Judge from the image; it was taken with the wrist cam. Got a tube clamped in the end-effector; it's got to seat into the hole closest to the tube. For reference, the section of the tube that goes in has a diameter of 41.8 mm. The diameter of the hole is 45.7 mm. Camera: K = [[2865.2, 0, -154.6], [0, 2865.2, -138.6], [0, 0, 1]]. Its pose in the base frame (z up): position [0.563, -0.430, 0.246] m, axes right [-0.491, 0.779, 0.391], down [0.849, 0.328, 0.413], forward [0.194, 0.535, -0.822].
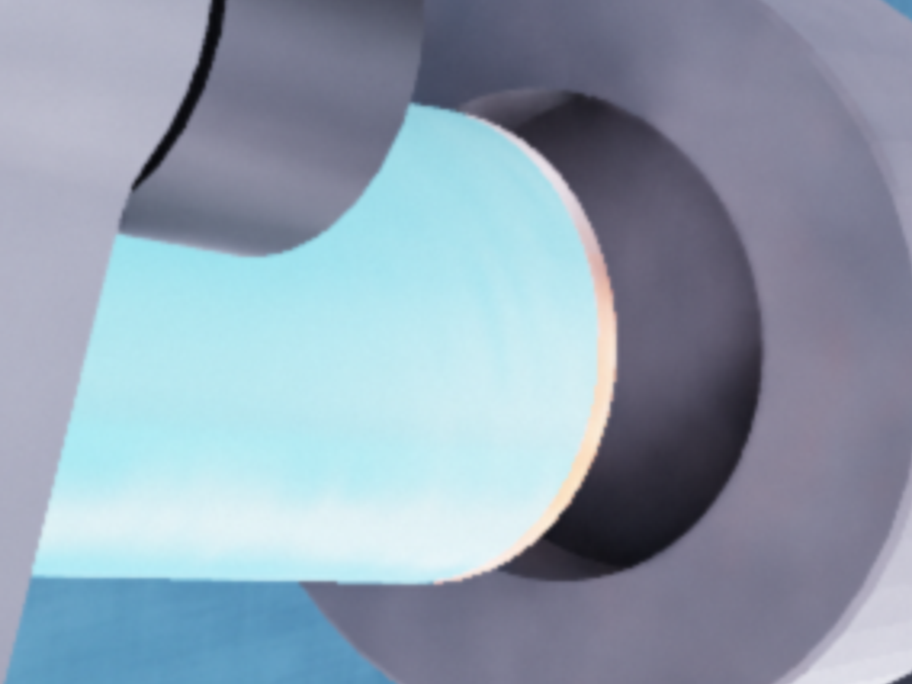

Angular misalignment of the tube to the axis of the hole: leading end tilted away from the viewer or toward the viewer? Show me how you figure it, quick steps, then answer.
Leading end at (425, 343)
30 mm back along its center line: (191, 320)
If it were straight, that would be at (218, 351)
The difference has a component of 26.5 px away from the viewer
At about 9.56 px/mm, that's 26.5 / 9.56 = 2.8 mm
Its tail end leans asin(2.8 / 30) = 5° that way, so its leading end points toward the viewer
=> toward

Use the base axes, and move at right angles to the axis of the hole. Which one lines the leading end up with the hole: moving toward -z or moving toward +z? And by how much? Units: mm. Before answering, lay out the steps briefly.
Move toward the bottom of the picture ≈ -0.6 mm, along [0.78, 0.26, 0.56]
Move away from the viewer ≈ -0.2 mm, along [0.61, -0.13, -0.78]
z: -0.6 × 0.56 + -0.2 × -0.78 = -0.2 mm
=> -z, 0.2 mm

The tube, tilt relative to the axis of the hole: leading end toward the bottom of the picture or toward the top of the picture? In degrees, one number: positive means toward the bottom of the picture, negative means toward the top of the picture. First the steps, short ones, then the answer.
Leading end at (425, 343)
30 mm back along its center line: (191, 320)
If it were straight, that would be at (218, 351)
The difference has a component of 32.9 px toward the top of the picture
At about 12.26 px/mm, that's 32.9 / 12.26 = 2.7 mm
Its tail end leans asin(2.7 / 30) = 5° that way, so its leading end points toward the bottom of the picture
=> +5

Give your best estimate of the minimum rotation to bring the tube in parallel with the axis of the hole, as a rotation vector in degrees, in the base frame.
[-7, -1, 1]

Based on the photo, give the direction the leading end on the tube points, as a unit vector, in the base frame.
[-0.12, 0.98, -0.13]

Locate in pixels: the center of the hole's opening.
(536, 331)

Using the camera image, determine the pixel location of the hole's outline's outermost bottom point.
(556, 581)

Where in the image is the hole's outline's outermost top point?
(517, 89)

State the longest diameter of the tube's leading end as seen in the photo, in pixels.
470 px

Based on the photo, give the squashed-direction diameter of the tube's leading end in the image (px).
366 px

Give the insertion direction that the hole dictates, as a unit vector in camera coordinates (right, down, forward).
[0.71, 0.09, 0.70]

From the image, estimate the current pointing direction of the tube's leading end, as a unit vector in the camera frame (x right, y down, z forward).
[0.77, 0.17, 0.61]

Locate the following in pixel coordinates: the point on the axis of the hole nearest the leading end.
(426, 336)

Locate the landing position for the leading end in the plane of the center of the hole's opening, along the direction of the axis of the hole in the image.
(535, 338)
